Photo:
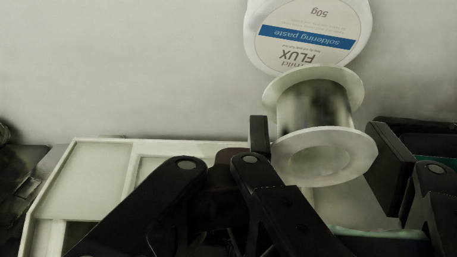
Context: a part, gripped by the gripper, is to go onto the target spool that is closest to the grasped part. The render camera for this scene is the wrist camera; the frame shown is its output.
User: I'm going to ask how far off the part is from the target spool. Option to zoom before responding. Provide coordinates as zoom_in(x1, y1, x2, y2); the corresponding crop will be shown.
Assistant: zoom_in(170, 0, 420, 250)
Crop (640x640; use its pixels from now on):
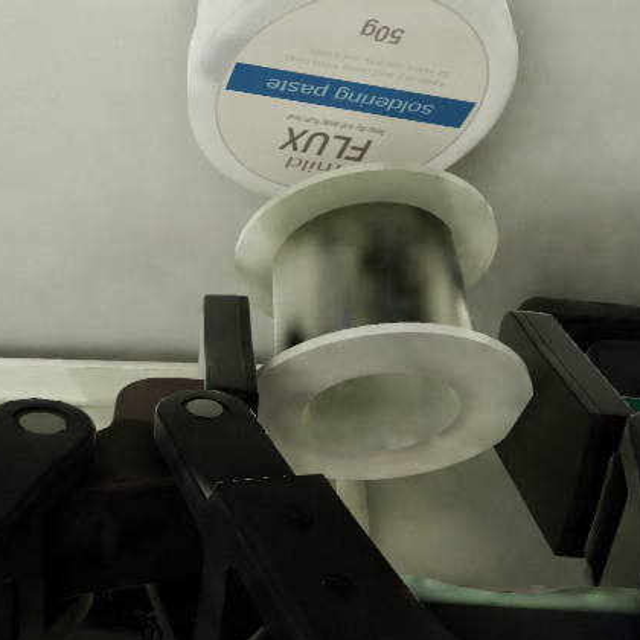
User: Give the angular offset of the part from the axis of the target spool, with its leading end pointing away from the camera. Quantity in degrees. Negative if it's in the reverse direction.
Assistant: -1
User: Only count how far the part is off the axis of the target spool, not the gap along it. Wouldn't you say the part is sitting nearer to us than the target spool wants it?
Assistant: No
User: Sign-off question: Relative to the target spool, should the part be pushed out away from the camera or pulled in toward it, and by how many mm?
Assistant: In toward the camera, 7.8 mm
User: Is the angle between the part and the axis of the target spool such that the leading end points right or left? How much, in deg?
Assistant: 0°
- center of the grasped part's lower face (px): (362, 253)
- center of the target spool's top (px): (348, 101)
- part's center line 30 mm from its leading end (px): (377, 402)
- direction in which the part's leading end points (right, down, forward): [0.04, -0.81, 0.59]
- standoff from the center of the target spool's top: 30.2 mm
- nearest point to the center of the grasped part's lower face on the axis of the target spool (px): (362, 221)
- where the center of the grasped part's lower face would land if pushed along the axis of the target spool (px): (348, 133)
